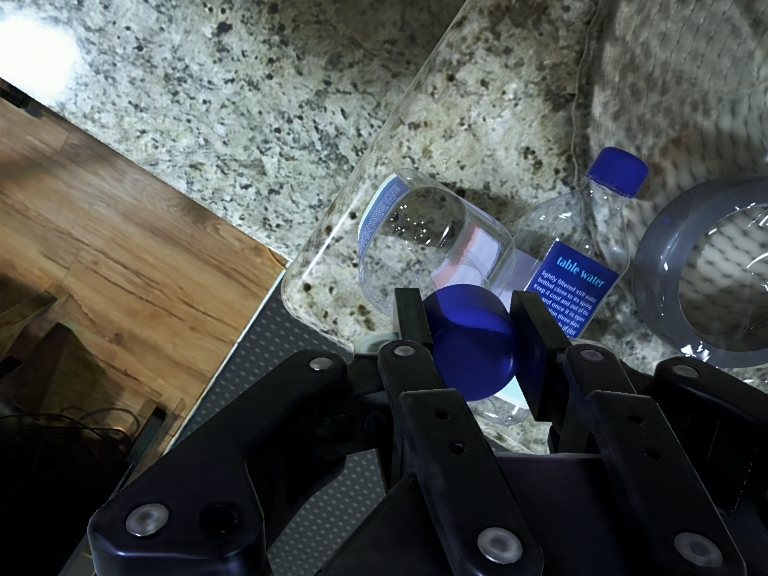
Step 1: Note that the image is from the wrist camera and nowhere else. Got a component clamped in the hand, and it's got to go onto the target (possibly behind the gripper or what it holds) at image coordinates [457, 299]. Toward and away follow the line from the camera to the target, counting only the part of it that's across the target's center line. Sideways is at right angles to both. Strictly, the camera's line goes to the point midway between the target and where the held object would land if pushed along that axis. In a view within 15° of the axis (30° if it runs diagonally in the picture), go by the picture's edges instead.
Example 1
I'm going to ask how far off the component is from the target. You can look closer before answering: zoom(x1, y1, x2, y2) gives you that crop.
zoom(320, 240, 510, 430)
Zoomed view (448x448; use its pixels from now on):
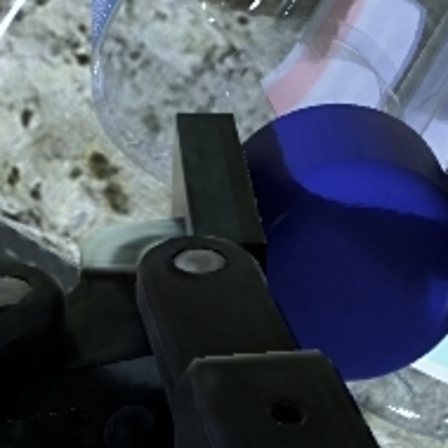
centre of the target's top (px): [323, 140]
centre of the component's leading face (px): [329, 210]
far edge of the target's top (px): [361, 209]
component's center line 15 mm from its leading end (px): [348, 268]
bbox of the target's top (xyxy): [240, 59, 406, 218]
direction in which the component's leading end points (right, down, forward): [-0.03, -0.40, 0.91]
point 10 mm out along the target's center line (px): [336, 161]
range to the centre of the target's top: 19.7 cm
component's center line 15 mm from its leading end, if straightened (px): [352, 253]
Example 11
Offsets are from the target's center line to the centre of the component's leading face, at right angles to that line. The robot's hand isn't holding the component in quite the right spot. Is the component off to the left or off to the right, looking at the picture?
It's off to the left.
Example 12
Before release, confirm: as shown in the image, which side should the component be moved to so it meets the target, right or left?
Right
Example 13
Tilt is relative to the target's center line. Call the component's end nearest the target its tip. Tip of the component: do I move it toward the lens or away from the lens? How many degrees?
Away from the lens, 6°
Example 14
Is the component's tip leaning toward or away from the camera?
It's leaning toward the camera.
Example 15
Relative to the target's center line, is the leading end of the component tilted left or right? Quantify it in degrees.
5° right
